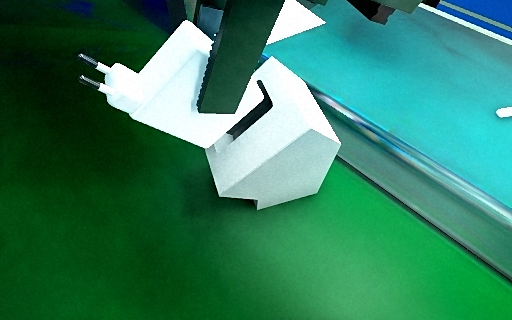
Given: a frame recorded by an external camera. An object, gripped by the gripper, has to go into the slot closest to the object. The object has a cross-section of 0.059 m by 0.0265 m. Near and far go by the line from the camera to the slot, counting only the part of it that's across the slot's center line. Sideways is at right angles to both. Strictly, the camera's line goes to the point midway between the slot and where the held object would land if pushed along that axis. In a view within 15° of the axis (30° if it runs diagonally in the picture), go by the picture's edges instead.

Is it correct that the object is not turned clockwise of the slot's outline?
Yes

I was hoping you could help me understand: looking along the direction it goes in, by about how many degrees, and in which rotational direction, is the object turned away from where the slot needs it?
5° counterclockwise

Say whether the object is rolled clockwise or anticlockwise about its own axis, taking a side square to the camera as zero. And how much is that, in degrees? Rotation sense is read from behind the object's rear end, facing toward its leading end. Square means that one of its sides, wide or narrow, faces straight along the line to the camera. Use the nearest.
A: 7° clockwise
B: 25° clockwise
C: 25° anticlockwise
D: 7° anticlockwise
B

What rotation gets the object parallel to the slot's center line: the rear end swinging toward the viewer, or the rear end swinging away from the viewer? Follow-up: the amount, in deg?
1° away

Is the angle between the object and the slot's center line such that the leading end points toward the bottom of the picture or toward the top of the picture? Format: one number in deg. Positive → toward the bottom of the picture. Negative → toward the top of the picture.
+6

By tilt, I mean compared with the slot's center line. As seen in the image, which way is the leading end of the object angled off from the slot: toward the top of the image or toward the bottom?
bottom

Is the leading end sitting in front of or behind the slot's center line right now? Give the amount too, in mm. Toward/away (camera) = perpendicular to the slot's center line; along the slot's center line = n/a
1 mm behind

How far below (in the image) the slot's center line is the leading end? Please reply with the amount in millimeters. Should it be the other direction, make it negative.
0
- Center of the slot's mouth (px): [238, 117]
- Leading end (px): [229, 113]
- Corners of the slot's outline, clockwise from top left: [208, 127], [260, 77], [274, 106], [217, 154]
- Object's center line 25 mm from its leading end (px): [205, 98]
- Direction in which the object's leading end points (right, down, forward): [0.57, 0.26, 0.78]
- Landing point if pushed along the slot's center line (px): [237, 116]
